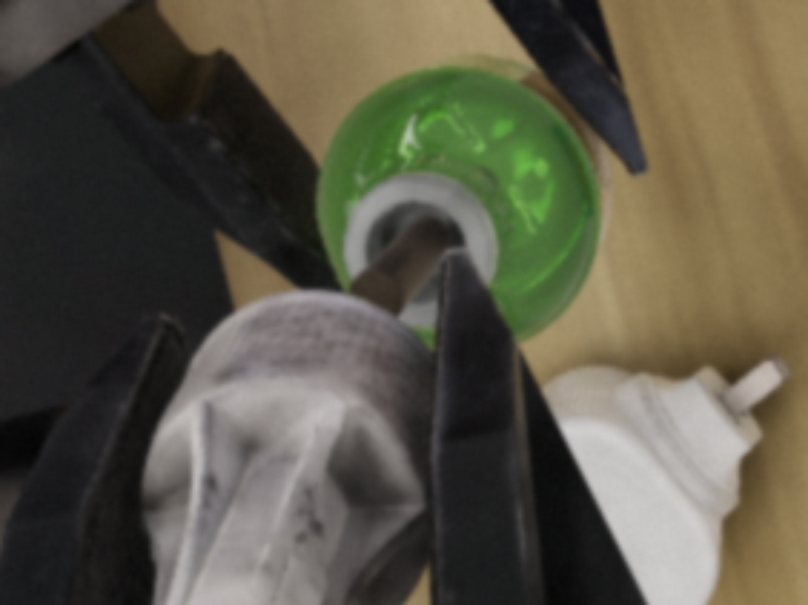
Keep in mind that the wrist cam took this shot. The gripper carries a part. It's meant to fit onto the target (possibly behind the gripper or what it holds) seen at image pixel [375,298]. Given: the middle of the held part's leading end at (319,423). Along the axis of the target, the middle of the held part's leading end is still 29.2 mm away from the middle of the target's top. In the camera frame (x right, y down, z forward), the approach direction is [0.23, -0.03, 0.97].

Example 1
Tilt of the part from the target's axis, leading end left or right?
Left
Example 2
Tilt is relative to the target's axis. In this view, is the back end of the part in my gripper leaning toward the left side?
No
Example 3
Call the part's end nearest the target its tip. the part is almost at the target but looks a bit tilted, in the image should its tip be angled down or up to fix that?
its tip should be angled down.
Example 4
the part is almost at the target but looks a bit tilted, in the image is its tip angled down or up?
its tip is angled up.
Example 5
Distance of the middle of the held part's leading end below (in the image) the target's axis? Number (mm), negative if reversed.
4.5
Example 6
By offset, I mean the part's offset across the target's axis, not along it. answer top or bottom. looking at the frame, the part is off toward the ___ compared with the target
bottom
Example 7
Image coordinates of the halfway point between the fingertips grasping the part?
(309,318)
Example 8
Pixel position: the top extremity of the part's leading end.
(315,289)
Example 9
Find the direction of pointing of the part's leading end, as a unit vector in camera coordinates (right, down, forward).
[0.13, -0.16, 0.98]
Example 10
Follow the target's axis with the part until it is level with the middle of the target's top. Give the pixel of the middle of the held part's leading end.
(387,336)
